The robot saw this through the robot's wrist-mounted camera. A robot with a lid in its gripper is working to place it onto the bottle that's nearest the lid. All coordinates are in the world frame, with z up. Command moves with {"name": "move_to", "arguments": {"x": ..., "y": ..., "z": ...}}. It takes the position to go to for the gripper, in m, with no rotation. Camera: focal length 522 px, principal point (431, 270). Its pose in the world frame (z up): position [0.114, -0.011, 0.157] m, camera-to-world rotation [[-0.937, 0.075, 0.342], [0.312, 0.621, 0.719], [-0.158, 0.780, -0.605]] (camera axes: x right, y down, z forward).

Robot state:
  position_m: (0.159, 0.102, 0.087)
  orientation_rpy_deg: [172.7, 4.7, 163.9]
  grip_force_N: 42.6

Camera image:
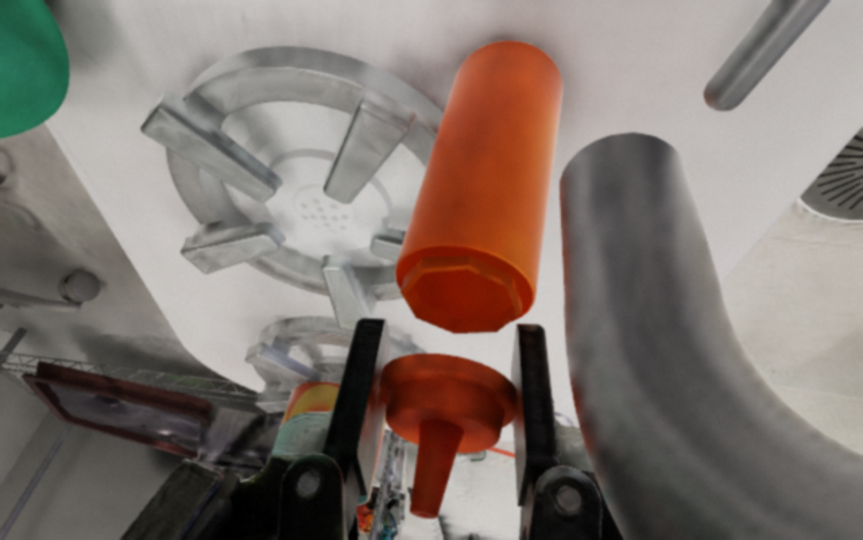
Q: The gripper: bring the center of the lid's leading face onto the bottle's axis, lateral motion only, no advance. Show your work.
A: Now at (0.159, 0.102, 0.087)
Move by (-0.006, -0.017, 0.000)
x: 0.159 - 0.006 = 0.153
y: 0.102 - 0.017 = 0.085
z: 0.087 + 0.000 = 0.087
=> {"name": "move_to", "arguments": {"x": 0.153, "y": 0.085, "z": 0.087}}
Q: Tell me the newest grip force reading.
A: 42.6 N
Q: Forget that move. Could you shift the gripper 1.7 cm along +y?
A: {"name": "move_to", "arguments": {"x": 0.159, "y": 0.119, "z": 0.087}}
